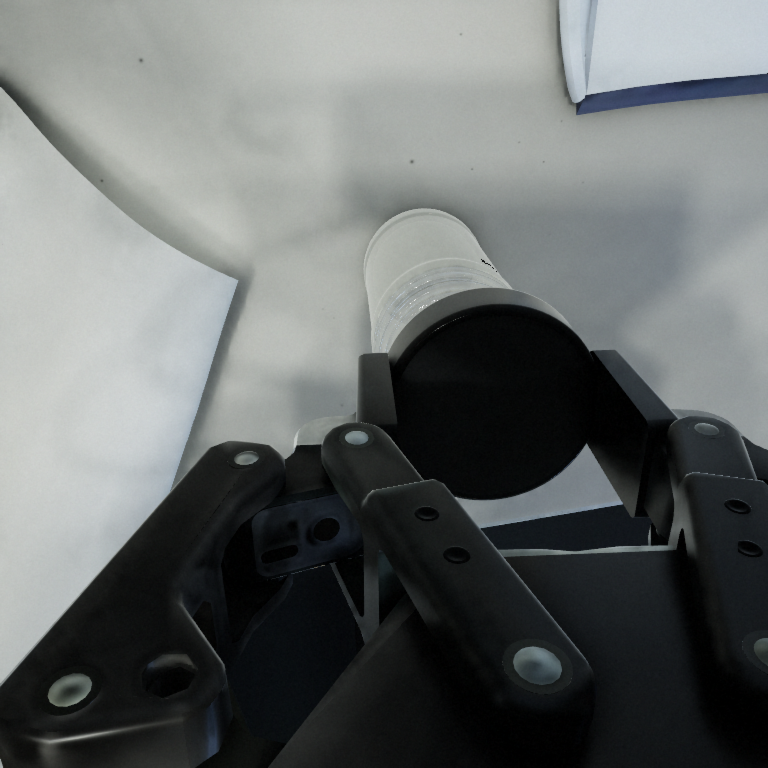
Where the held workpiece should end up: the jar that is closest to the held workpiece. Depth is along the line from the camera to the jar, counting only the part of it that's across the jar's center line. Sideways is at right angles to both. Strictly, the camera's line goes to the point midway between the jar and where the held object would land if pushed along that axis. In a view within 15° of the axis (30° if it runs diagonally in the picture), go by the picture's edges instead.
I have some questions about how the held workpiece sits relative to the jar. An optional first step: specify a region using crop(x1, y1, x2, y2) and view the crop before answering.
crop(330, 160, 670, 500)
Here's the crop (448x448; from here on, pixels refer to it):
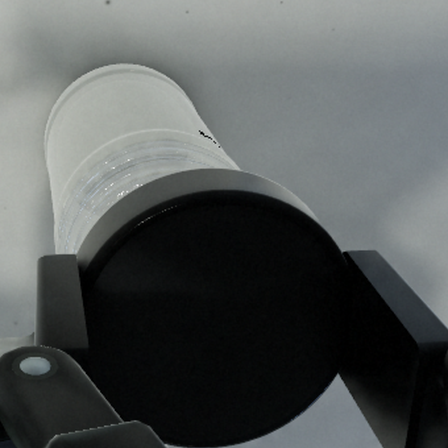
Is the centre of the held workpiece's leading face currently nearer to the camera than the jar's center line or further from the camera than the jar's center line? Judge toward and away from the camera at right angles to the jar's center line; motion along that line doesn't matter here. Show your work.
Leading end at (201, 297), jar at (170, 269)
Gap along the axis ≈ 28.5 mm
Pushed straight on, it lands at (177, 240)
Its miss has a component of 24.8 px nearer to the camera
Scale that way ≈ 4.27 px/mm
Offset = 24.8 / 4.27 = 5.8 mm
=> Nearer
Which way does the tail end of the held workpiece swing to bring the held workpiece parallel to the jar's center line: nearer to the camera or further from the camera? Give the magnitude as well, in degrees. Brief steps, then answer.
Leading end at (201, 297)
10 mm back along its center line: (211, 322)
If it were straight, that would be at (212, 322)
The difference has a component of 0.6 px nearer to the camera
At about 5.02 px/mm, that's 0.6 / 5.02 = 0.1 mm
Its tail end leans asin(0.1 / 10) = 1° that way, so its leading end points further from the camera
=> Further, 1°
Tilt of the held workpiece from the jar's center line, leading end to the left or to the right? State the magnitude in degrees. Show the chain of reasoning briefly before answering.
Leading end at (201, 297)
10 mm back along its center line: (211, 322)
If it were straight, that would be at (212, 322)
The difference has a component of 0.5 px to the left
At about 5.78 px/mm, that's 0.5 / 5.78 = 0.1 mm
Its tail end leans asin(0.1 / 10) = 1° that way, so its leading end points to the right
=> Right, 1°
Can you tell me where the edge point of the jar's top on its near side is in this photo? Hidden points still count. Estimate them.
(134, 181)
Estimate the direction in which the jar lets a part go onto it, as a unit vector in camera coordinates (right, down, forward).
[-0.06, -0.42, 0.90]
